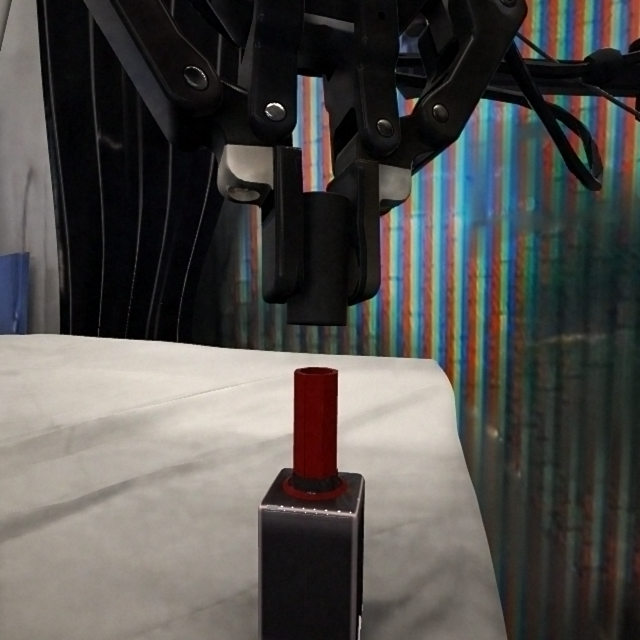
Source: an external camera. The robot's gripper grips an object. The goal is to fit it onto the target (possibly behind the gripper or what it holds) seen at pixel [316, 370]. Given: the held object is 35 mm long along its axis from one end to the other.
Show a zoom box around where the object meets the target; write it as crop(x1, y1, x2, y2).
crop(150, 130, 450, 430)
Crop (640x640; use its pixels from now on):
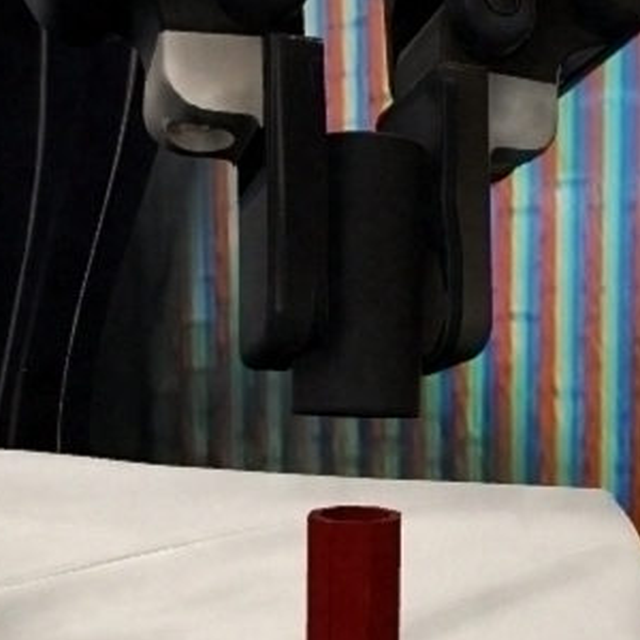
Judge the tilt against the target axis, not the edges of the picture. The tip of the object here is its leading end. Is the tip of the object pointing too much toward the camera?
Yes
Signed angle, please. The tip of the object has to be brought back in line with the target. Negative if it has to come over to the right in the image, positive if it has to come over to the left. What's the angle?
-1.9°
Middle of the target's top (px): (355, 513)
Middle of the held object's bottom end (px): (355, 415)
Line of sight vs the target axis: 79.1 deg
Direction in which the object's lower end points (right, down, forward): [-0.03, 1.00, -0.05]
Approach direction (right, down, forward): [0.00, 1.00, 0.08]
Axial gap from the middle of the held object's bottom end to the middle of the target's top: 13 mm
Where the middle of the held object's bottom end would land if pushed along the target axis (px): (355, 513)
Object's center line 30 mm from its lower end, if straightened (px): (354, 180)
